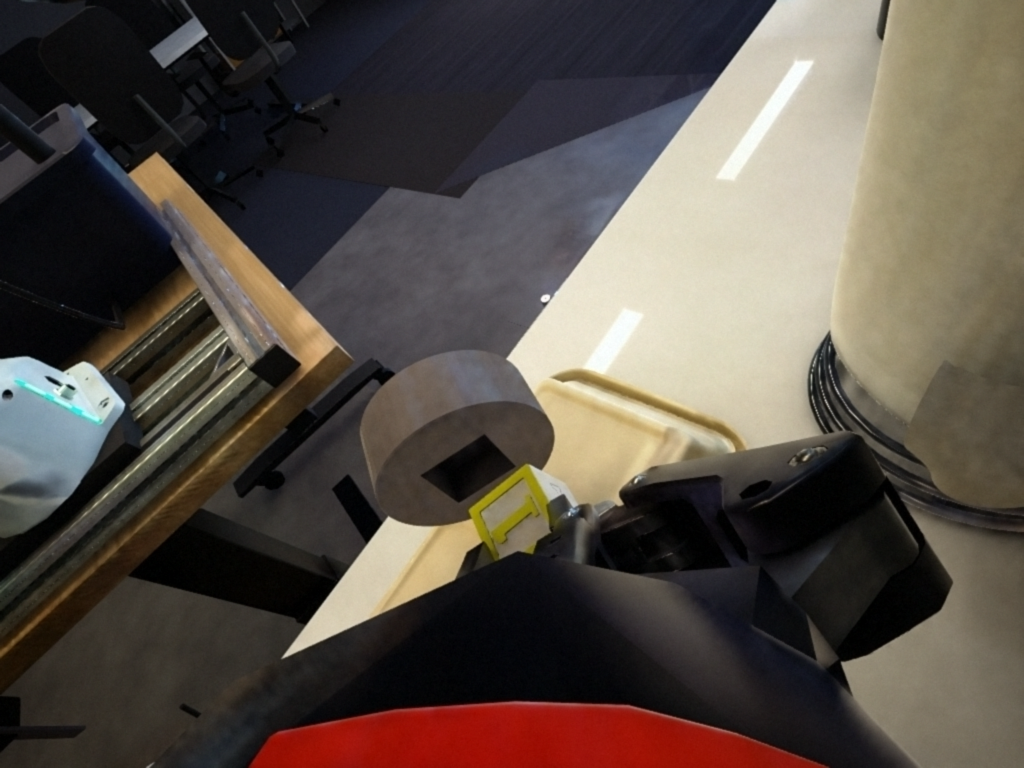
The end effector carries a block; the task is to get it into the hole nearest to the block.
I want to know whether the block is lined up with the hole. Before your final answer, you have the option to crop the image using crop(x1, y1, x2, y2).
crop(380, 340, 610, 570)
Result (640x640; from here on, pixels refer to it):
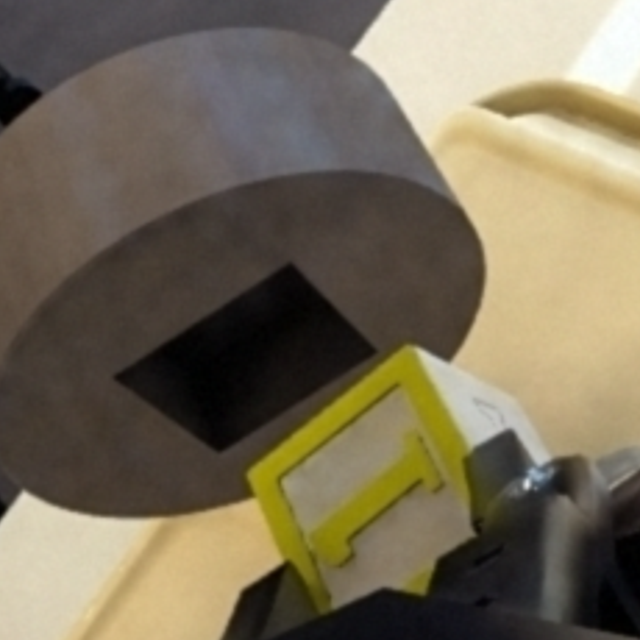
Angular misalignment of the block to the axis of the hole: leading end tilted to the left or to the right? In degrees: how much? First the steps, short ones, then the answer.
Leading end at [386, 433]
10 mm back along its center line: [417, 493]
If it were straight, that would be at [416, 493]
The difference has a component of 1.4 px to the right
At about 7.45 px/mm, that's 1.4 / 7.45 = 0.2 mm
Its tail end leans asin(0.2 / 10) = 1° that way, so its leading end points to the left
=> left, 1 deg
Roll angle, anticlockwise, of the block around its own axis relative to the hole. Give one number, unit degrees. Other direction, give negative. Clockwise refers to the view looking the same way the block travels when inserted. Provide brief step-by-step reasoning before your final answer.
Across its leading end, its midline runs from [310, 493] to [465, 371]
Matched to the hole, that would run from [300, 488] to [473, 377]
So it's rolled about 11° anticlockwise
=> 11
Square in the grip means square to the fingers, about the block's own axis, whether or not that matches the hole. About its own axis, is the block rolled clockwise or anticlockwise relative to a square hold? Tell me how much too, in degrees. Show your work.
Across its leading end, its midline runs from [310, 493] to [465, 371]
Square in the fingers, that would run from [298, 487] to [475, 379]
So it's rolled about 14° anticlockwise
=> anticlockwise, 14 deg
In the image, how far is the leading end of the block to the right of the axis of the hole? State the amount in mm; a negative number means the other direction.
13.6
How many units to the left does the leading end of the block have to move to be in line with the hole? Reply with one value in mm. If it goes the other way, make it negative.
13.6
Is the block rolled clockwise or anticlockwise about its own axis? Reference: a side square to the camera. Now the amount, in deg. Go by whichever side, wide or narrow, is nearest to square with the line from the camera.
anticlockwise, 21 deg
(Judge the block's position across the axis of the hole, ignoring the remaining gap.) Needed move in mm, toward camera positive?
-9.2 mm
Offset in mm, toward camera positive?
9.2 mm
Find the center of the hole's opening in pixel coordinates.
[252, 364]
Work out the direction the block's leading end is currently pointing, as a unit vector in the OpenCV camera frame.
[-0.41, -0.67, 0.62]
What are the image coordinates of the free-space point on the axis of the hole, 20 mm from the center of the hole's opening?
[297, 469]
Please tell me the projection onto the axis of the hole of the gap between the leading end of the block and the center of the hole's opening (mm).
26.0 mm
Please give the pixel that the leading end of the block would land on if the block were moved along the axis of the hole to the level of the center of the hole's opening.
[319, 294]
